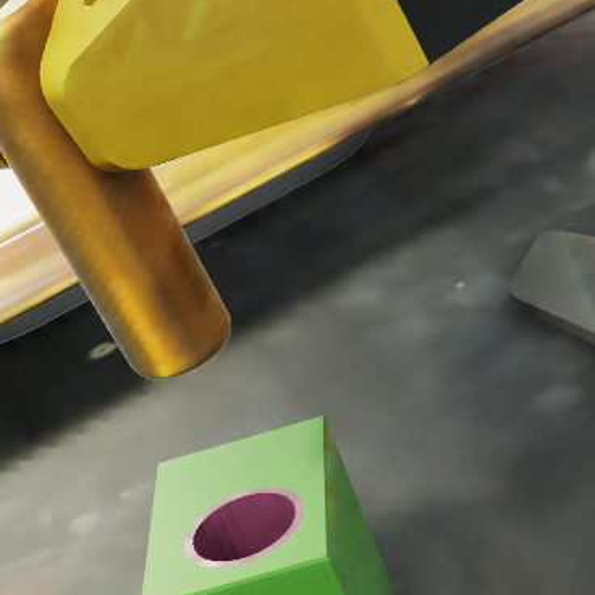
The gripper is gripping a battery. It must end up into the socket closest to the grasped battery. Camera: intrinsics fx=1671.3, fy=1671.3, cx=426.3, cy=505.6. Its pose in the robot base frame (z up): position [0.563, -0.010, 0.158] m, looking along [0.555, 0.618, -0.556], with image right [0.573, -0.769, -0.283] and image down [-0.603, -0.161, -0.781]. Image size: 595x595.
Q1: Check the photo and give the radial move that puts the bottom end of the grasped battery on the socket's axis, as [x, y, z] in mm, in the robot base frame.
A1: [-0.3, 3.6, 0.0]
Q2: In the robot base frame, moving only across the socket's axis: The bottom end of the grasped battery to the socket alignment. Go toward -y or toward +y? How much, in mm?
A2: 3.6 mm +y
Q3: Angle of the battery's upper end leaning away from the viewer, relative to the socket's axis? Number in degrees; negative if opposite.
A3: -5
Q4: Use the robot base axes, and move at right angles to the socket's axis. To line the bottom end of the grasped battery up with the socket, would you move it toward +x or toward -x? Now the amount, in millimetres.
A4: 0.3 mm -x
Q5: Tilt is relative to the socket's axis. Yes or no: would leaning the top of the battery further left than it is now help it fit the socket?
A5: no
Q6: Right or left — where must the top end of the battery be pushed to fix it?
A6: It must be pushed to the right.
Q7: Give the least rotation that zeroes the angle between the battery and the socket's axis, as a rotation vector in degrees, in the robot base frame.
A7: [-1, 7, 0]
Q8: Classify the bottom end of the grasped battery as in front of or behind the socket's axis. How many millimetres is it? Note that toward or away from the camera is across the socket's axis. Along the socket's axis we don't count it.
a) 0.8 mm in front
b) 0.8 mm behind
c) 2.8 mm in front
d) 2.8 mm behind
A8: c
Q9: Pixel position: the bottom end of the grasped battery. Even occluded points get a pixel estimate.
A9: [182, 345]
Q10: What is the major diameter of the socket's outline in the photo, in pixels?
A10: 109
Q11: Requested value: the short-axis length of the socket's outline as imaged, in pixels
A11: 58
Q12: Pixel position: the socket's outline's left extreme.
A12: [193, 548]
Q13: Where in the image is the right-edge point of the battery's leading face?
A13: [232, 319]
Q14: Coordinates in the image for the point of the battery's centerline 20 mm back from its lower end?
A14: [111, 219]
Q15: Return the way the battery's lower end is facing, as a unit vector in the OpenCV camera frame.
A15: [0.34, 0.70, 0.63]
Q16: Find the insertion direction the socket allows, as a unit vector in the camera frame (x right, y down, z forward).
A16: [0.28, 0.78, 0.56]
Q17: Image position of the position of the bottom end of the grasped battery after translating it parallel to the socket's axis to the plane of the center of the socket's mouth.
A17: [263, 529]
